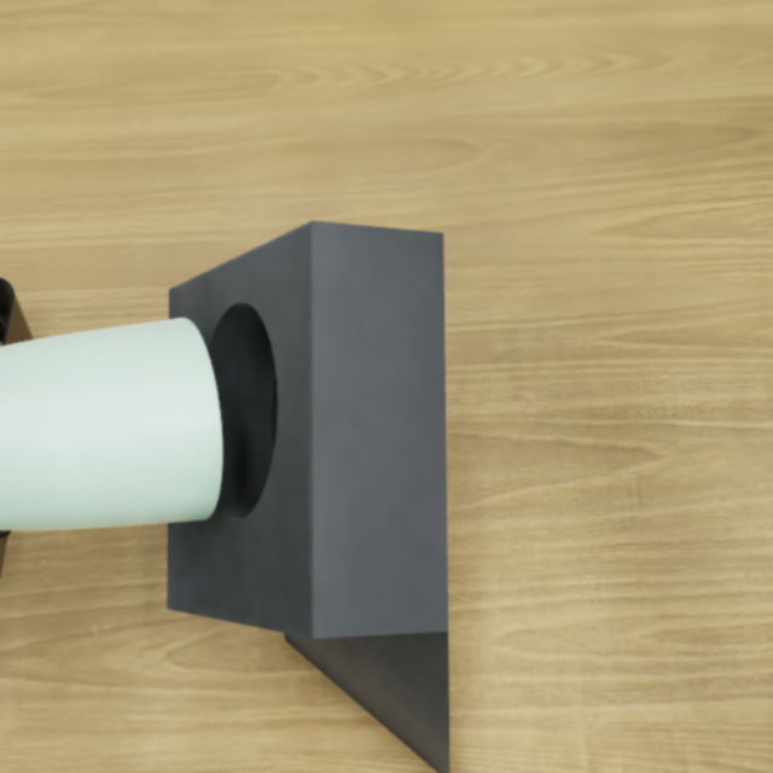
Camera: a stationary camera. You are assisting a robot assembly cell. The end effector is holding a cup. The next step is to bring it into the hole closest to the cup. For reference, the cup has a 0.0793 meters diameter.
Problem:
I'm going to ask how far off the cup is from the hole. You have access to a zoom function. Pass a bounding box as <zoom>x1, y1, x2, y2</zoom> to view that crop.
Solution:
<zoom>0, 160, 430, 590</zoom>
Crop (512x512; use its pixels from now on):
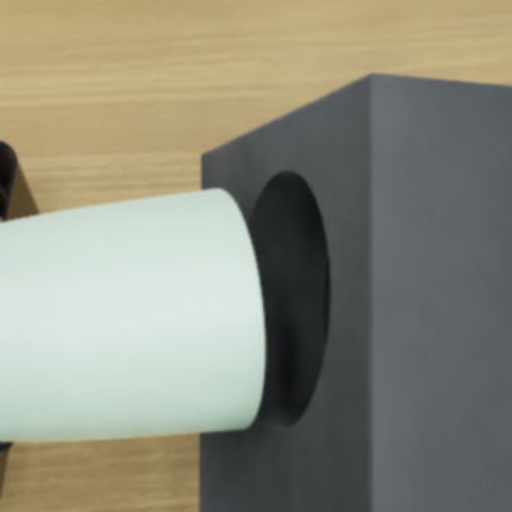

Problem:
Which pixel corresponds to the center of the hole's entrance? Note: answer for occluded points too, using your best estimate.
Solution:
(280, 299)

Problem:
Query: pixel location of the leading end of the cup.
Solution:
(230, 308)

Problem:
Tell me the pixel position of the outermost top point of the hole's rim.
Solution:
(284, 167)

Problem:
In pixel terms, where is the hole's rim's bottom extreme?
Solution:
(277, 431)

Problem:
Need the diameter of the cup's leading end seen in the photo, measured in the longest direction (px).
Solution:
242 px

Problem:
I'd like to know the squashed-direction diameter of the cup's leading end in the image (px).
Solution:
63 px

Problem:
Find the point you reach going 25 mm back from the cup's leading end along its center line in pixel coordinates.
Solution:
(153, 316)

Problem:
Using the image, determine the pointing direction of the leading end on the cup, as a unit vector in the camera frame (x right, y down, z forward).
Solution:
[0.92, -0.10, 0.39]

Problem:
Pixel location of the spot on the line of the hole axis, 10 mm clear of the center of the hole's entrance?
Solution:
(250, 298)

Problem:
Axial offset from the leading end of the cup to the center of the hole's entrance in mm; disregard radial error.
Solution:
8.2 mm

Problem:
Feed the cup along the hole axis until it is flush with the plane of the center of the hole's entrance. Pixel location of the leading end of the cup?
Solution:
(254, 308)

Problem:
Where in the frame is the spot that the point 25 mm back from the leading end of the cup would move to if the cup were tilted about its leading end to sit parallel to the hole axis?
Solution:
(154, 306)

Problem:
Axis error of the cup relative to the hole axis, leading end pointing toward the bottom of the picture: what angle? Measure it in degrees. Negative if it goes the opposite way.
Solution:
-7

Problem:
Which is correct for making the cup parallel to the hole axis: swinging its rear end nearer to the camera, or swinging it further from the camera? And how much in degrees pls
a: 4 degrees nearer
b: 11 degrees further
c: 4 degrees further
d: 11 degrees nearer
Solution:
a

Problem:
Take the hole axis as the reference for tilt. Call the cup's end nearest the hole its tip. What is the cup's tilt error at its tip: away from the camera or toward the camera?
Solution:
The tip is off by 4° toward the camera.

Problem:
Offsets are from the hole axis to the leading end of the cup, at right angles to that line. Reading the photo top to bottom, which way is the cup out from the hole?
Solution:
Toward the bottom

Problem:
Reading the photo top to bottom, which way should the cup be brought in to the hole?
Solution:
Toward the top

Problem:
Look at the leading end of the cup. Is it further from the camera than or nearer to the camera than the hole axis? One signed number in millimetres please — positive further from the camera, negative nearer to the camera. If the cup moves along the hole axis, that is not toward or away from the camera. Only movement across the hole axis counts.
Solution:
24.6
